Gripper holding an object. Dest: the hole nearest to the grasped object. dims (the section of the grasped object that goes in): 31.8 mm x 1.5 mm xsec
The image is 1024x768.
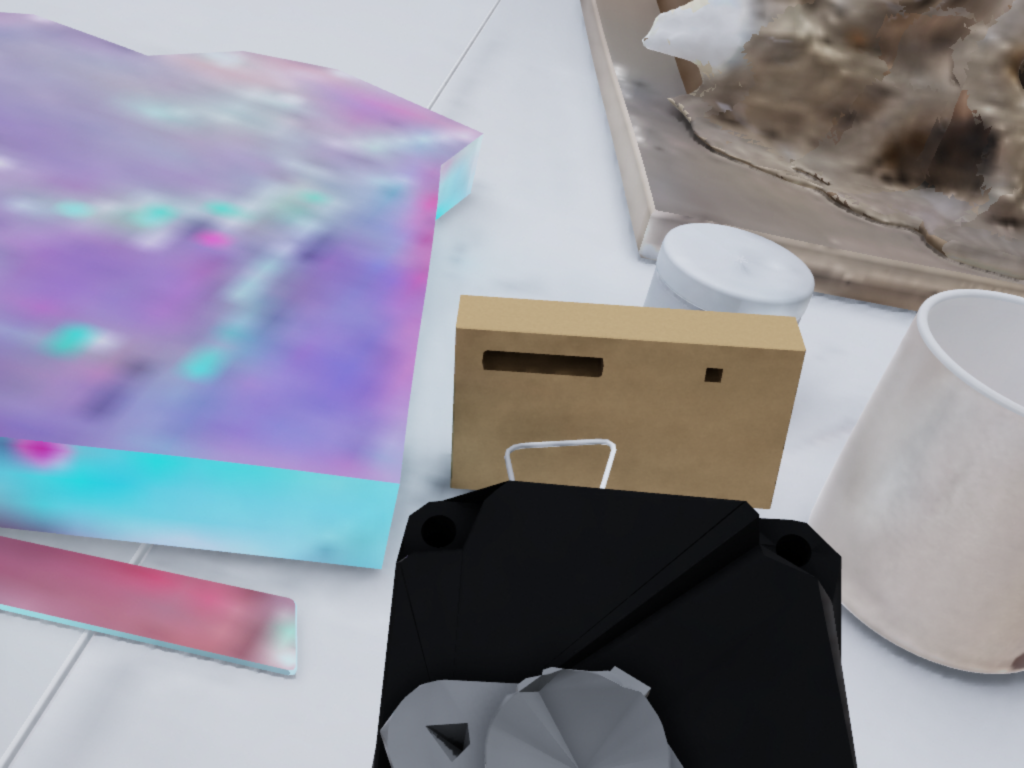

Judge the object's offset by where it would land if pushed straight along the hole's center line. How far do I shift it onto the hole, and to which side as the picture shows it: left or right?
5.6 mm to the left
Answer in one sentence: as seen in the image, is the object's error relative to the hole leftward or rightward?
Its error is rightward.
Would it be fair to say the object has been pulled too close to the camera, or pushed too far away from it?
pushed
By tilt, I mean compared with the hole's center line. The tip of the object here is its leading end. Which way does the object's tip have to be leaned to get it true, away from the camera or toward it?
Toward
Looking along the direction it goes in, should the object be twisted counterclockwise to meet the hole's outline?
No.
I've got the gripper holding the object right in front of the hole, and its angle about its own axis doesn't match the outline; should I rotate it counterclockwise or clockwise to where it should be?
Rotate it 9° clockwise.
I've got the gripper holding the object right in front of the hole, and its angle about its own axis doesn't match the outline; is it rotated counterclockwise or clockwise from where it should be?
It's rotated 9° counterclockwise from where it should be.
